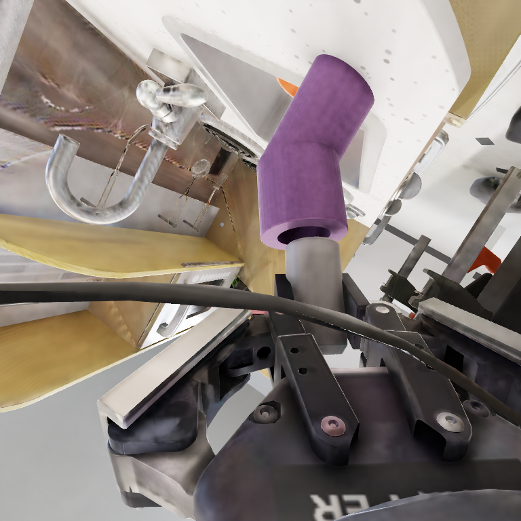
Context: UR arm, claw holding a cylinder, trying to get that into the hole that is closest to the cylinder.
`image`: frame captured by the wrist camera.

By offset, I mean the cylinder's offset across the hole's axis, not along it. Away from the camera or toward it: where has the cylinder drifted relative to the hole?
Toward it
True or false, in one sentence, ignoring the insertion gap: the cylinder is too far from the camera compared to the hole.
False, it is not too far from the camera.
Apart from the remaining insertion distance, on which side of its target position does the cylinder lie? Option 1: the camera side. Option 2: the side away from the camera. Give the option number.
1
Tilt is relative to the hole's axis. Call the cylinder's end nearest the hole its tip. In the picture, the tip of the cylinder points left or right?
right
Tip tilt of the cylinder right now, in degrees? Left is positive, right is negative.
-2°
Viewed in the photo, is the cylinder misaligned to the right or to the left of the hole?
Right
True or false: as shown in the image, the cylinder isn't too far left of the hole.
True
